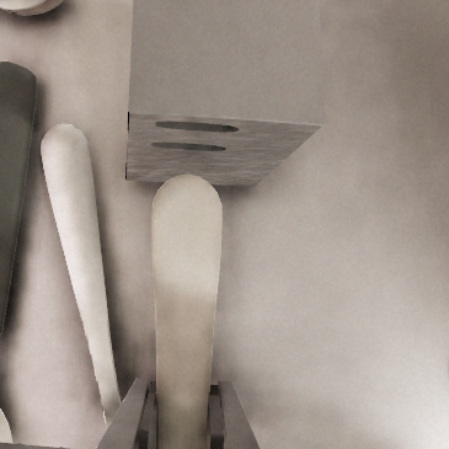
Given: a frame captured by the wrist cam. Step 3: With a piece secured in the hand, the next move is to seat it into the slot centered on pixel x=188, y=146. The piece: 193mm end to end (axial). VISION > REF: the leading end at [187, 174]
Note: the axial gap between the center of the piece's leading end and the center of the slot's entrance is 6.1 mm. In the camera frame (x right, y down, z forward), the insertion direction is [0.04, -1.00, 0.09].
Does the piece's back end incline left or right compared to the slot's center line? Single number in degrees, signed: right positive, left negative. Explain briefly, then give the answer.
Leading end at [187, 174]
50 mm back along its center line: [183, 357]
If it were straight, that would be at [181, 358]
The difference has a component of 2.5 px right
At about 3.69 px/mm, that's 2.5 / 3.69 = 0.7 mm
Its back end leans asin(0.7 / 50) = 1° that way, so its leading end points left
So: 1
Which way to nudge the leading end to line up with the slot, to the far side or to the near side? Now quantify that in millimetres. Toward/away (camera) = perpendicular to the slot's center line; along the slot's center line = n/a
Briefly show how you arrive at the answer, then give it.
Leading end at [187, 174], slot at [188, 146]
Gap along the axis ≈ 6.1 mm
Pushed straight in, it lands at [188, 152]
Its miss has a component of 6.3 px to the far side
Scale that way ≈ 0.91 px/mm
Offset = 6.3 / 0.91 = 6.9 mm
So: Near side, 6.9 mm
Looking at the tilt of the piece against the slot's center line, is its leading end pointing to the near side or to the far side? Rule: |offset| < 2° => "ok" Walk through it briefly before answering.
If it were straight, the piece would be seen about 78° from end-on
It's seen about 81° from end-on
Its back end leans 81 - 78 = 3° to the far side, so its leading end points to the near side
So: Near side
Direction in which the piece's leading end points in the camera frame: [0.02, -1.00, 0.03]
